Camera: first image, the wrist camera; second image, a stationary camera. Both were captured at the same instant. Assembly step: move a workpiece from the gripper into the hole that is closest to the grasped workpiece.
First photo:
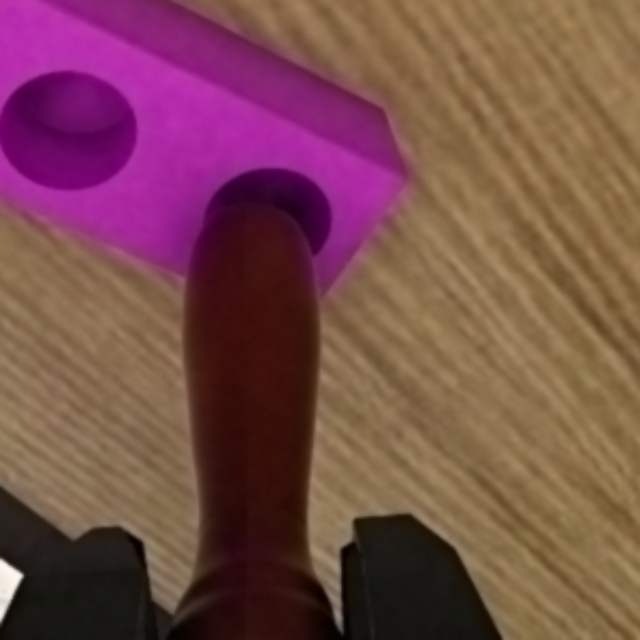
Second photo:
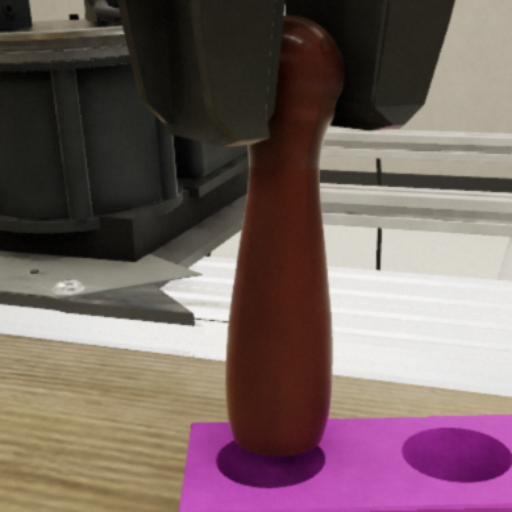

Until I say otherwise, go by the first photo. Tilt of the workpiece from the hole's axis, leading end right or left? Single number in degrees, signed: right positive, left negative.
3
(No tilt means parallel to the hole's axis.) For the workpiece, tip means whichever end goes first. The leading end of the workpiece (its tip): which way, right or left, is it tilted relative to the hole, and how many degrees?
Right, 3°
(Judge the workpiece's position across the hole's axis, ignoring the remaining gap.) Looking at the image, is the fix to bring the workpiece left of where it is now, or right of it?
The fix is to bring it right.
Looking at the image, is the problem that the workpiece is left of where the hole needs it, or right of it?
It's left of it.
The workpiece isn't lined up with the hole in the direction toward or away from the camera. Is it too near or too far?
Too far
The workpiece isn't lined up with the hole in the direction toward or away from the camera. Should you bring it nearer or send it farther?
Nearer
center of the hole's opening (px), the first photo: (267, 223)
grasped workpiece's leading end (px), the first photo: (250, 246)
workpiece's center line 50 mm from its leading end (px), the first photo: (253, 553)
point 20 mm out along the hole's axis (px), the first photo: (279, 314)
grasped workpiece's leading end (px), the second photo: (277, 436)
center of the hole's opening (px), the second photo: (270, 458)
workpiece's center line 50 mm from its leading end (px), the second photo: (284, 158)
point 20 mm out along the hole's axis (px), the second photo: (268, 355)
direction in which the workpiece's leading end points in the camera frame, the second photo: [-0.02, 0.95, 0.30]
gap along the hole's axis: 0.0026 m
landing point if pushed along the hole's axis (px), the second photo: (277, 449)
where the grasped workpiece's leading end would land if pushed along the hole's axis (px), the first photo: (249, 235)
